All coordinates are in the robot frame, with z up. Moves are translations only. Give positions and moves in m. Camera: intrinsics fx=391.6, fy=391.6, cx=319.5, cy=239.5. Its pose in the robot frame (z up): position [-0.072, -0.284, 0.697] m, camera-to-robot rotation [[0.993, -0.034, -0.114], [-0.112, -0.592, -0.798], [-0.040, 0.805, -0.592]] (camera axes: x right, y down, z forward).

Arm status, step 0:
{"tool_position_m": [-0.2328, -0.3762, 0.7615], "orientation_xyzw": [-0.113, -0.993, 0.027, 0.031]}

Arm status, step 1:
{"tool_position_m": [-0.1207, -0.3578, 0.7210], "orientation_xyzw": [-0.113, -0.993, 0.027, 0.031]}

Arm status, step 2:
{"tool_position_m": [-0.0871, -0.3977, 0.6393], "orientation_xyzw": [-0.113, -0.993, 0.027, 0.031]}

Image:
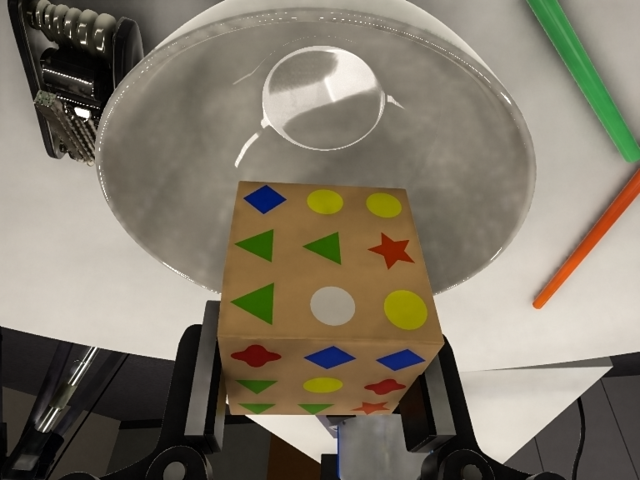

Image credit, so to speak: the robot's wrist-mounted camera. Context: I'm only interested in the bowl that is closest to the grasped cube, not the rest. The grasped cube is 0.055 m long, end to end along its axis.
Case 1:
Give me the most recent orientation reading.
[-0.113, -0.993, 0.027, 0.031]

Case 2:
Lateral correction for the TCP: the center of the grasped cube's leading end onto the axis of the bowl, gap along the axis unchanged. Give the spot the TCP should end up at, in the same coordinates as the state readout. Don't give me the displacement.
[-0.0874, -0.3973, 0.6393]
